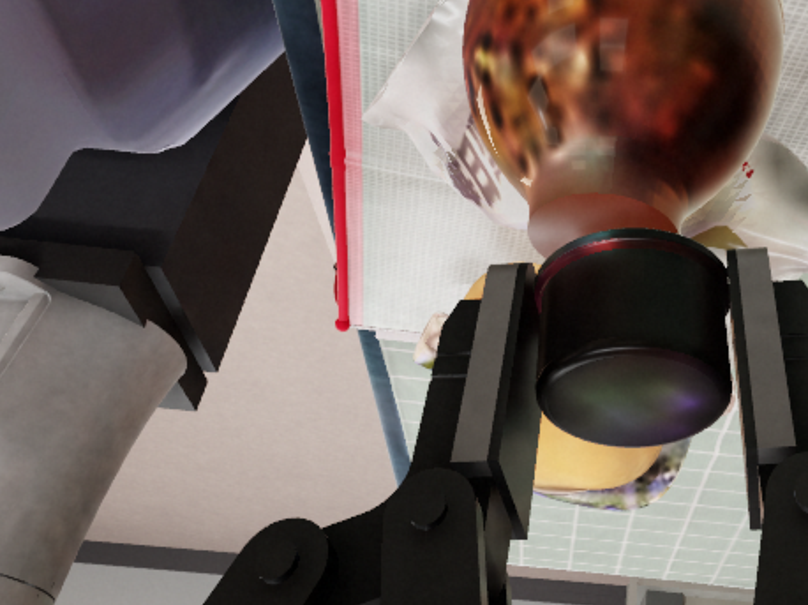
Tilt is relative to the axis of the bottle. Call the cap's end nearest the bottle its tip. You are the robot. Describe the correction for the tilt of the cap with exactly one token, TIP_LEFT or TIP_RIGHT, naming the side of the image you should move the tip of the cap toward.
TIP_RIGHT

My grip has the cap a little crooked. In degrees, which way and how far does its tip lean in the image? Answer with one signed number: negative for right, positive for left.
4.1°

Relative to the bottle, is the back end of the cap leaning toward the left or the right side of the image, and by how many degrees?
Toward the right side, 4.1 degrees

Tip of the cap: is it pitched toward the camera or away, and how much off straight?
Away, 6.7°

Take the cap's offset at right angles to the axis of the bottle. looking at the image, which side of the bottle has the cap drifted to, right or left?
right

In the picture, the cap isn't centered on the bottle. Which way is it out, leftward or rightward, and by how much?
Rightward, 5.8 mm

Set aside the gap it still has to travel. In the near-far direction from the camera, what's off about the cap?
It's too far from the camera.

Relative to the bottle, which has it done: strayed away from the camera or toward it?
away
